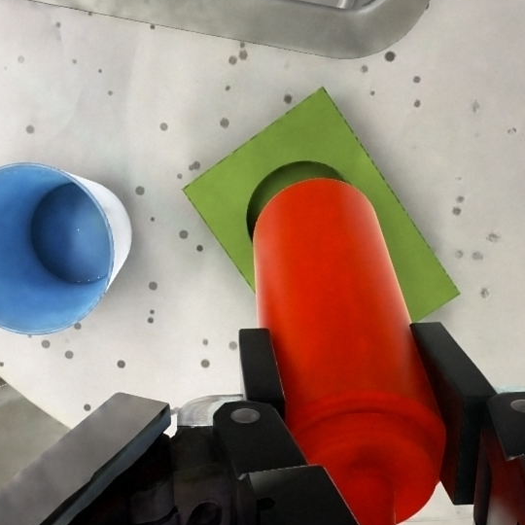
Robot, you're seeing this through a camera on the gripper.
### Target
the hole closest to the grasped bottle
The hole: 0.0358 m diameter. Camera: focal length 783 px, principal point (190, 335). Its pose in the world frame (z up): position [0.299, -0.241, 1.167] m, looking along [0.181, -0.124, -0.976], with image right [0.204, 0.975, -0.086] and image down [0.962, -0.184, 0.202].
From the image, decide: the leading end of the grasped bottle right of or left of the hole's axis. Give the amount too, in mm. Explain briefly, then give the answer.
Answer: Leading end at (314, 233), hole at (303, 218)
Gap along the axis ≈ 29.2 mm
Pushed straight in, it lands at (308, 226)
Its miss has a component of 5.1 px right
Scale that way ≈ 3.23 px/mm
Offset = 5.1 / 3.23 = 1.6 mm
Answer: Right, 1.6 mm

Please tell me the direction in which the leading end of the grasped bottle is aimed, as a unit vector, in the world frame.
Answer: [-0.41, -0.02, -0.91]

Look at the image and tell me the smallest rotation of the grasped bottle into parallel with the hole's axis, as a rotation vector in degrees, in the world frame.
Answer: [1, -24, 0]

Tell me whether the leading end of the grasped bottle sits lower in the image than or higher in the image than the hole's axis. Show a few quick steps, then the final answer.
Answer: Leading end at (314, 233), hole at (303, 218)
Gap along the axis ≈ 29.2 mm
Pushed straight in, it lands at (308, 226)
Its miss has a component of 7.8 px down in the image
Scale that way ≈ 3.23 px/mm
Offset = 7.8 / 3.23 = 2.4 mm
Answer: Lower

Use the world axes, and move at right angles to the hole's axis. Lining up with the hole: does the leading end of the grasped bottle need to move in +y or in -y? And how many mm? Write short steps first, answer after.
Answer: Move right ≈ -1.6 mm, along [0.21, 0.98, 0.00]
Move down in the image ≈ -2.4 mm, along [0.98, -0.21, 0.00]
y: -1.6 × 0.98 + -2.4 × -0.21 = -1.1 mm
Answer: -y, 1.1 mm

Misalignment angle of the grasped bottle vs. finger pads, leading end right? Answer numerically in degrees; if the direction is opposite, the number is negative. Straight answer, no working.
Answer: -2

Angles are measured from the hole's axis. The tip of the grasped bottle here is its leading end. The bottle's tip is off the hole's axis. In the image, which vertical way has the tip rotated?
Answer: Up

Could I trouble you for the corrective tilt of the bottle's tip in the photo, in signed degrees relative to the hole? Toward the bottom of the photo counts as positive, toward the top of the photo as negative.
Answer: +23°

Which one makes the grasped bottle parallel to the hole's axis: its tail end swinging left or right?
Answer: Left

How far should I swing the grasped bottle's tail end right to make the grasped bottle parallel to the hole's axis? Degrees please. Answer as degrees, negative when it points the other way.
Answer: -6
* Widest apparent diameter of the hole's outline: 117 px
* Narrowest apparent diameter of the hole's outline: 111 px
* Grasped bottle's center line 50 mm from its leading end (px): (348, 337)
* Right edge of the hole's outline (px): (361, 219)
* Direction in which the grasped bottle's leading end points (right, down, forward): [-0.02, -0.57, 0.82]
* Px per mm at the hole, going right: 3.2
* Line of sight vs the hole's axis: 4 deg
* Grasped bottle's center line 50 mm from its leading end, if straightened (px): (330, 251)
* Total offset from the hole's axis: 2.9 mm
